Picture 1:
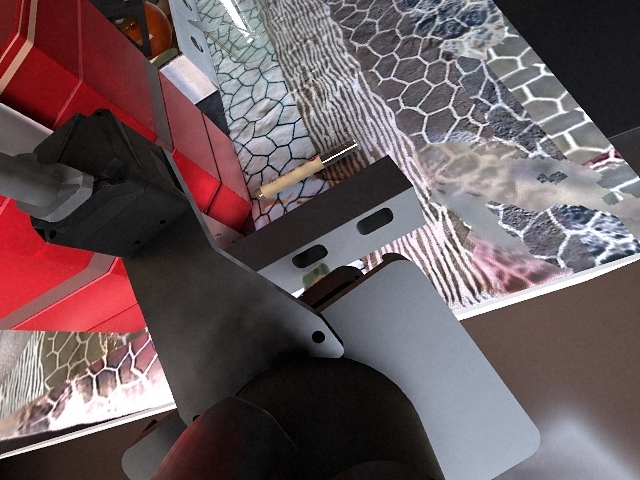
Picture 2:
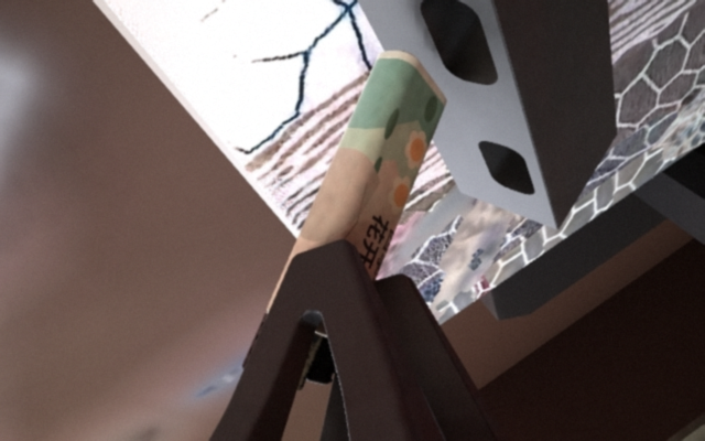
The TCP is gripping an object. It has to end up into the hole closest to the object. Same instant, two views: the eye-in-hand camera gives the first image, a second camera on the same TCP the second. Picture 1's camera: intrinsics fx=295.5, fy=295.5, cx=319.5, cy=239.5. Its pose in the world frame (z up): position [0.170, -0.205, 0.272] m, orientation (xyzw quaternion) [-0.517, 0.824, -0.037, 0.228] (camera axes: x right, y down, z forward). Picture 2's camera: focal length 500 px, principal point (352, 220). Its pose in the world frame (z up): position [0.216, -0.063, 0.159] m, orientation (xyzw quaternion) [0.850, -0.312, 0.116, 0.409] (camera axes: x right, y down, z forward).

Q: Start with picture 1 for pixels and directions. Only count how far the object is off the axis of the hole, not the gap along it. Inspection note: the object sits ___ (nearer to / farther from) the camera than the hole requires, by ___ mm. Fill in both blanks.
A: Farther from, 5 mm
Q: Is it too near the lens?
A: No
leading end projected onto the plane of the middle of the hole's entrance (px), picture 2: (443, 38)
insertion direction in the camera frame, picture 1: [-0.22, -0.68, 0.70]
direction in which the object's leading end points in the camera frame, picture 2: [0.38, -0.91, 0.18]
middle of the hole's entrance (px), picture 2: (459, 44)
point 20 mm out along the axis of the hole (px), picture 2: (417, 104)
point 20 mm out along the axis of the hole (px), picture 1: (315, 276)
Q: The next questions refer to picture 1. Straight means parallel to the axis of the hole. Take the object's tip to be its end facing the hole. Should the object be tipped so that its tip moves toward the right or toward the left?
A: Its tip should move toward the right.
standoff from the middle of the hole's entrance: 14 mm
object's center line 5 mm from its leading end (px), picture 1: (316, 277)
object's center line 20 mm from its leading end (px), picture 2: (385, 146)
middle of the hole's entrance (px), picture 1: (309, 256)
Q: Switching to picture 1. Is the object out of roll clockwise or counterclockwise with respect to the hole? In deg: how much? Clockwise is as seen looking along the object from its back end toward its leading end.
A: 4 degrees counterclockwise
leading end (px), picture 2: (414, 77)
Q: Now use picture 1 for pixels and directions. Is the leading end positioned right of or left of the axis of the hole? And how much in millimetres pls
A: 0 mm
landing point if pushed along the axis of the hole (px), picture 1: (311, 260)
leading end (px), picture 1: (315, 273)
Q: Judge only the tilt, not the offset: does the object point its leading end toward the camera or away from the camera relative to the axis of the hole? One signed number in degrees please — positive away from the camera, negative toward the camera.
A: 12
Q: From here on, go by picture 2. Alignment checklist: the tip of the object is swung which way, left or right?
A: left
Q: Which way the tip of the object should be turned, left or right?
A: It should be turned to the right.
